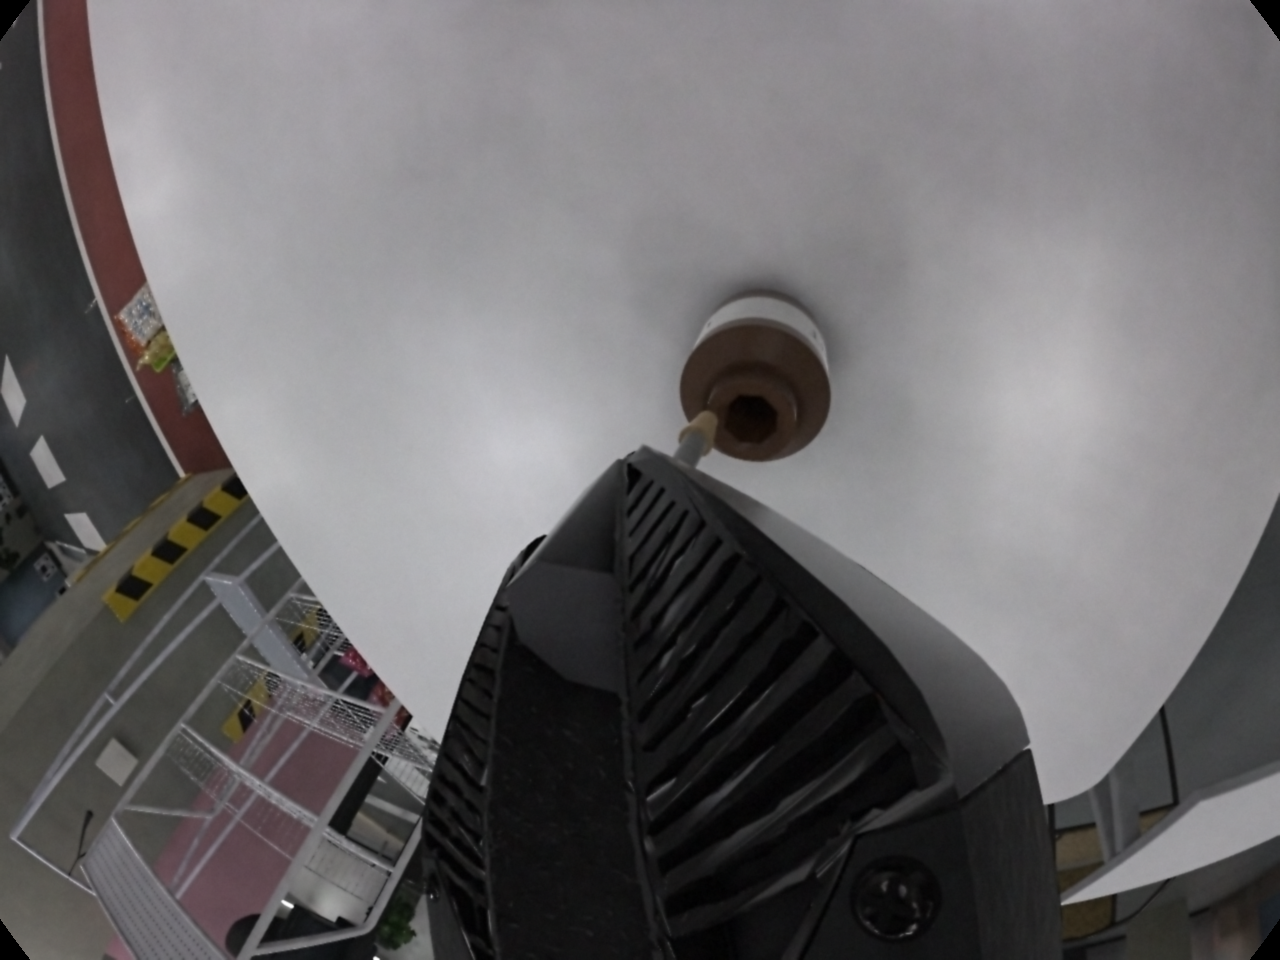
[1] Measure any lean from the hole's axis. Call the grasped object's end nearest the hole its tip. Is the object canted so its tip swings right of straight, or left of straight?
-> Right
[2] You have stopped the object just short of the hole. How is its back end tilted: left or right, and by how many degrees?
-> Left, 4.5°
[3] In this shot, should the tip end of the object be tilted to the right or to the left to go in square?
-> It should be tilted to the left.
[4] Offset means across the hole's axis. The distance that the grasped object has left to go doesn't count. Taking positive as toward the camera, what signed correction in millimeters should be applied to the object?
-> -1.8 mm
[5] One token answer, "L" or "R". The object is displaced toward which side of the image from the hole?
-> L
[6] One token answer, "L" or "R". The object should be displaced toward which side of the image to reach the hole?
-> R
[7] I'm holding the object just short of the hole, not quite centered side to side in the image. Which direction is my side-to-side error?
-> Leftward.
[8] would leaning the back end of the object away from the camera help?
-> yes
